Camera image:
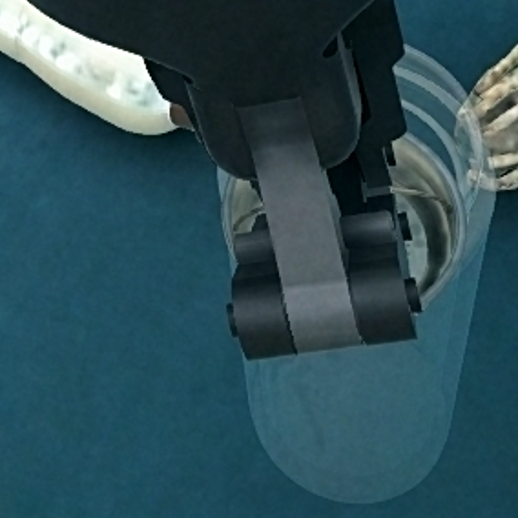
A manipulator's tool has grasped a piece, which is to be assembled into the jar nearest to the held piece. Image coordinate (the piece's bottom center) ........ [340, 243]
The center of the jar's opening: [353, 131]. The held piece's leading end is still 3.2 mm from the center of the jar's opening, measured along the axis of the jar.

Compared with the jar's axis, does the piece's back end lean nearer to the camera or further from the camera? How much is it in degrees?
0 degrees
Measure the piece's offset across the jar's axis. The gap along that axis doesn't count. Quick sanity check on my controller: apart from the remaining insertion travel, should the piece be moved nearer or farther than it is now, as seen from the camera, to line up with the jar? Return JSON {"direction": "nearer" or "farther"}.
{"direction": "farther"}
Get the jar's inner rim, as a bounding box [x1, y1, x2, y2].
[242, 40, 470, 232]
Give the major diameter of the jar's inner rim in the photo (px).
231 px
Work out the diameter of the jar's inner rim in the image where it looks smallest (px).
191 px
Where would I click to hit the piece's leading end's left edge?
[243, 234]
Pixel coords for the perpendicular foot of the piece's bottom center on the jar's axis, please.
[353, 125]
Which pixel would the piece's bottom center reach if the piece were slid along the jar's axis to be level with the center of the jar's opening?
[340, 249]
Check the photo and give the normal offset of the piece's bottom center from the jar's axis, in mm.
31 mm
